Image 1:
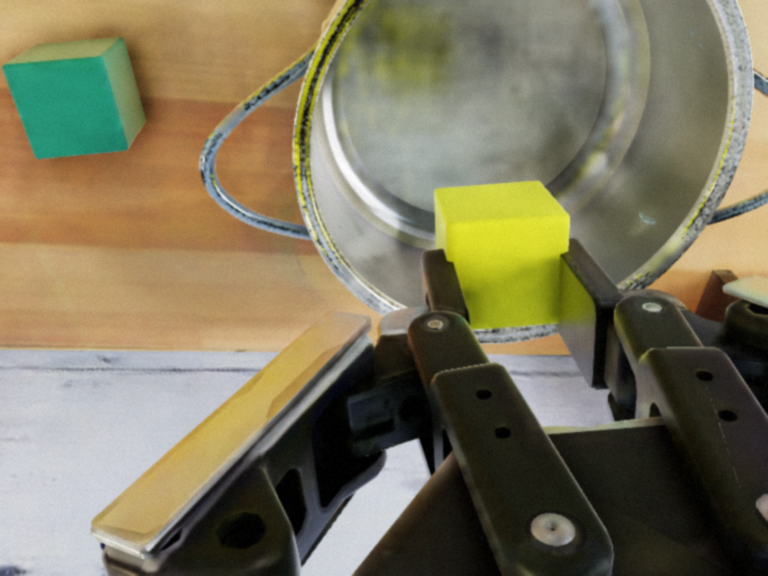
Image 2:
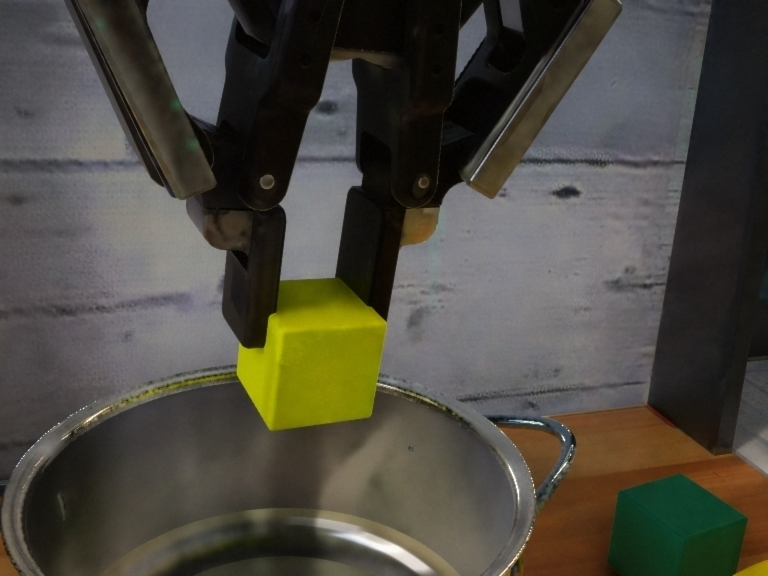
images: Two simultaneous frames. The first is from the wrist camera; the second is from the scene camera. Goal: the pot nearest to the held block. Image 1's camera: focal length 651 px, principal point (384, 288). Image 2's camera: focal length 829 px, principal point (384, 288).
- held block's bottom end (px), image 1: (486, 233)
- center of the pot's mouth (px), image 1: (523, 157)
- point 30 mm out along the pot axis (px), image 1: (557, 201)
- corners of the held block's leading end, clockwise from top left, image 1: (433, 187), (540, 179), (536, 276), (437, 283)
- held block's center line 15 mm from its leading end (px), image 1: (496, 253)
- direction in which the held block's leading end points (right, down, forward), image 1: [-0.03, -0.44, 0.90]
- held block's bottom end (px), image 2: (302, 396)
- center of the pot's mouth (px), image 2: (278, 473)
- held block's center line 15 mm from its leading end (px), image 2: (308, 348)
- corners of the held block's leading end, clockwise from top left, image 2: (235, 375), (330, 365), (372, 418), (269, 433)
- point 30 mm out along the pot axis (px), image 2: (279, 366)
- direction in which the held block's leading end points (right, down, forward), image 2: [-0.16, 0.91, 0.39]
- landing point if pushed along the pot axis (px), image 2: (301, 434)
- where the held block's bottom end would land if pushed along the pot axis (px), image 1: (477, 215)
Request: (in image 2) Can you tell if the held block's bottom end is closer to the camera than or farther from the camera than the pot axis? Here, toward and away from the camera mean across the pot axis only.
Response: farther
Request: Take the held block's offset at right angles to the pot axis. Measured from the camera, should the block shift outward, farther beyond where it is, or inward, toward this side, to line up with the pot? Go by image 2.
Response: Inward
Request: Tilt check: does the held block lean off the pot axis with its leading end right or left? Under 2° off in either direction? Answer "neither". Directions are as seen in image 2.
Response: left
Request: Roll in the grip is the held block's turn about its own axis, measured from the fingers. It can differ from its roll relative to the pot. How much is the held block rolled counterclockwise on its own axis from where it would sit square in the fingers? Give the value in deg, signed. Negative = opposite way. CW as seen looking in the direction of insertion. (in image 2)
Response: 0
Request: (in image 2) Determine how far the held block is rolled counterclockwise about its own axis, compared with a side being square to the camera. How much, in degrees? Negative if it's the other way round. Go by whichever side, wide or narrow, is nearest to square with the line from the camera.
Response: 25
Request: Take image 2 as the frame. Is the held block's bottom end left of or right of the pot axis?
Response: right
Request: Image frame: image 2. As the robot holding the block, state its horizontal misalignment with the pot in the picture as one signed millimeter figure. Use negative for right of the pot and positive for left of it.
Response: -5.9 mm
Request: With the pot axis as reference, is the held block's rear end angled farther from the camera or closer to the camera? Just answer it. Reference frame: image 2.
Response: closer
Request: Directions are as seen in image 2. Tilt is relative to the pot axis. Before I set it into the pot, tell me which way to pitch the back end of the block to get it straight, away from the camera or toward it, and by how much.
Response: Away from the camera by 5°
